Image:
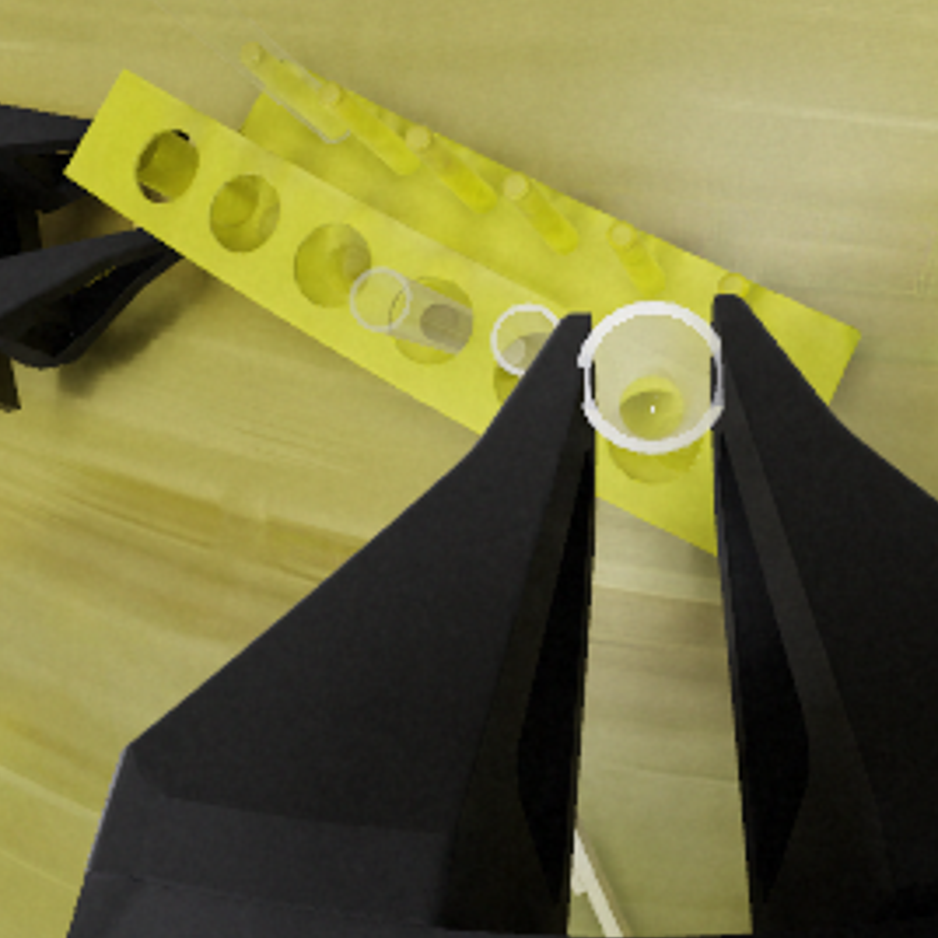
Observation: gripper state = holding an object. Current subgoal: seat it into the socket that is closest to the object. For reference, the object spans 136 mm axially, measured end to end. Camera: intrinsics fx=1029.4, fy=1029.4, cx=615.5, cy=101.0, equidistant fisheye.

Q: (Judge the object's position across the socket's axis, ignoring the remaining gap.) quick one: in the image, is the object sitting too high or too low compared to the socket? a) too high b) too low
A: a
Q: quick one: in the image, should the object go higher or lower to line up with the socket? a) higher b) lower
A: b
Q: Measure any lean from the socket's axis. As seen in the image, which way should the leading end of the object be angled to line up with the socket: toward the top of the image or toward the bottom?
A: bottom
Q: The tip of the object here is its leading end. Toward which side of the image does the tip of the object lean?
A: Left
